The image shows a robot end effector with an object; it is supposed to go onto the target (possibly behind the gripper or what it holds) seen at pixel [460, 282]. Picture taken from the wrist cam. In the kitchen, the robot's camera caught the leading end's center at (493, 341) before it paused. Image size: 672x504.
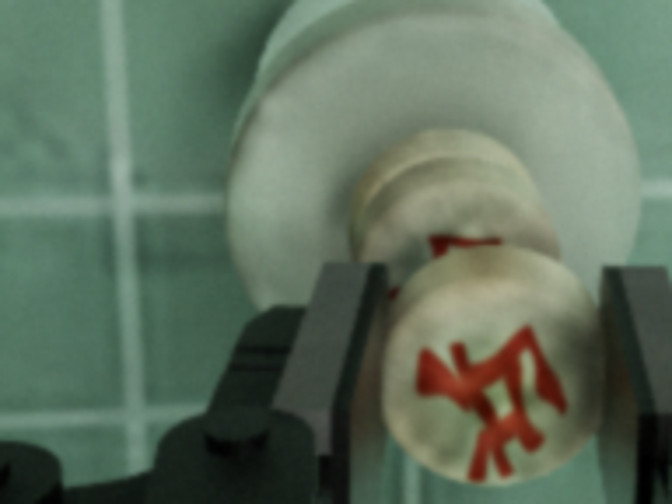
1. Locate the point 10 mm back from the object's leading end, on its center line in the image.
(493, 390)
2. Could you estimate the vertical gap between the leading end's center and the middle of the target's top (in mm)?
11.3
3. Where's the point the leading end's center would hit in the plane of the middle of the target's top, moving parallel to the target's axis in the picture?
(482, 292)
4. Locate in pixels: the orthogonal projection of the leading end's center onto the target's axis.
(469, 330)
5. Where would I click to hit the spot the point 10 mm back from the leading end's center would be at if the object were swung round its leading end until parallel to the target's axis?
(504, 389)
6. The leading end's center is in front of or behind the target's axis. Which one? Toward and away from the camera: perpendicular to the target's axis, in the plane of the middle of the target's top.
Behind
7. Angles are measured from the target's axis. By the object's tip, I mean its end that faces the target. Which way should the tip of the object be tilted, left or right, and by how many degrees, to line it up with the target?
Left, 7 degrees
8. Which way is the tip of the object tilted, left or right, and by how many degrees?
Right, 7 degrees
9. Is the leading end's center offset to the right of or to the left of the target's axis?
Right
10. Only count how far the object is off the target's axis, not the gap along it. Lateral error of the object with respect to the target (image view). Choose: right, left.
Right
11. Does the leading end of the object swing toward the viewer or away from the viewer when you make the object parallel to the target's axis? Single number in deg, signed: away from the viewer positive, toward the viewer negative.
-1
